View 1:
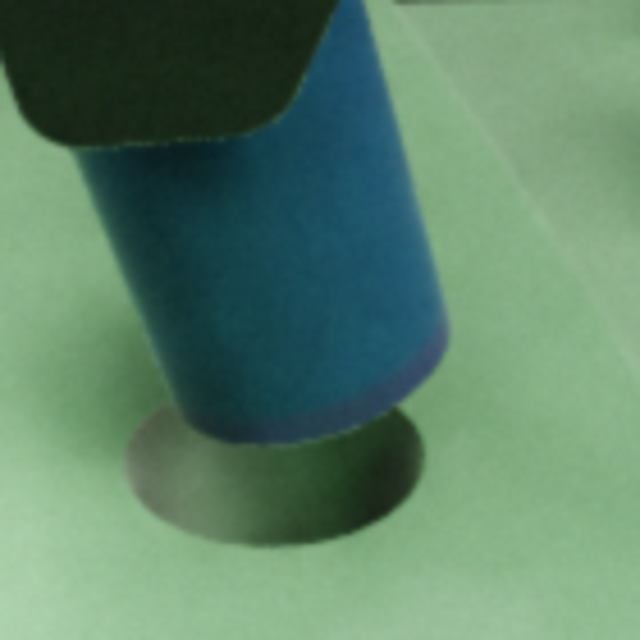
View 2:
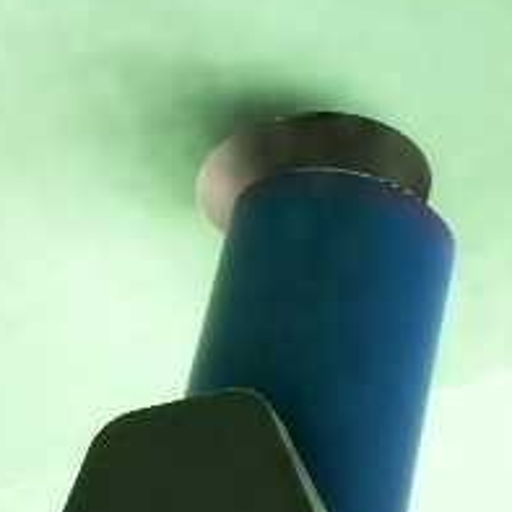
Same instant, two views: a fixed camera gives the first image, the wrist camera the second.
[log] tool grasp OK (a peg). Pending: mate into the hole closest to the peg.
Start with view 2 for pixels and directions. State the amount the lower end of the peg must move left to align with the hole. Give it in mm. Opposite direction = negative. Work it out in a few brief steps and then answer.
Leading end at [344, 230], hole at [314, 189]
Gap along the axis ≈ 5.2 mm
Pushed straight in, it lands at [339, 173]
Its miss has a component of 26.7 px right
Scale that way ≈ 13.86 px/mm
Offset = 26.7 / 13.86 = 1.9 mm
Answer: 1.9
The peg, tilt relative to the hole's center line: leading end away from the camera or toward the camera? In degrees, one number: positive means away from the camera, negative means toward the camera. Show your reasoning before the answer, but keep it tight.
If it were straight, the peg would be seen about 53° from end-on
It's seen about 58° from end-on
Its back end leans 58 - 53 = 5° away from the camera, so its leading end points toward the camera
Answer: -5
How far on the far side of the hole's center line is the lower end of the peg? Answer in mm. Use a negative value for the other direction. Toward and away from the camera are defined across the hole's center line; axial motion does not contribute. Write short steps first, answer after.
View 2: leading end at [344, 230], hole at [314, 189]
View 1: leading end at [311, 359], hole at [274, 451]
Let g be the gap along the axis, d the offset away from view 2's camera, and s the offset to the right in view 2
s ≈ 1.9 mm
In view 2 it looks 3.0 mm out along the axis: 0.78 g + 0.62 d - 0.01 s = 3.0
In view 1 it looks 5.0 mm out along the axis: 0.82 g - 0.57 d - 0.1 s = 5.0
Solving: g = 5.2 mm, d = -1.7 mm
Answer: -1.7
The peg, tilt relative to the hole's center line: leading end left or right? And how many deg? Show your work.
Leading end at [344, 230]
10 mm back along its center line: [317, 353]
If it were straight, that would be at [352, 348]
The difference has a component of 35.1 px left
At about 14.85 px/mm, that's 35.1 / 14.85 = 2.4 mm
Its back end leans asin(2.4 / 10) = 14° that way, so its leading end points right
Answer: 14 deg right
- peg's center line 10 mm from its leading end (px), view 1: [261, 206]
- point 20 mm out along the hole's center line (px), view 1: [264, 121]
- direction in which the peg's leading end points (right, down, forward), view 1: [0.28, 0.75, 0.60]
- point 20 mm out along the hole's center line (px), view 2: [328, 425]
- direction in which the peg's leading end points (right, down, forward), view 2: [0.20, -0.85, 0.49]
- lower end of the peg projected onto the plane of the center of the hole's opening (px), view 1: [311, 436]
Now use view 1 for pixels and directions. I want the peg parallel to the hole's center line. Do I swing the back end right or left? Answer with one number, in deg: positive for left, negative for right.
-14
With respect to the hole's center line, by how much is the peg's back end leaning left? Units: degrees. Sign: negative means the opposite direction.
14
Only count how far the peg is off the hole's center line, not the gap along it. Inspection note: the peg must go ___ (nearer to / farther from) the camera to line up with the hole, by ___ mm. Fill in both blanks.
Nearer to, 1.4 mm
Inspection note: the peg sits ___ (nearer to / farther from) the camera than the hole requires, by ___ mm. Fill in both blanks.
Farther from, 1.4 mm
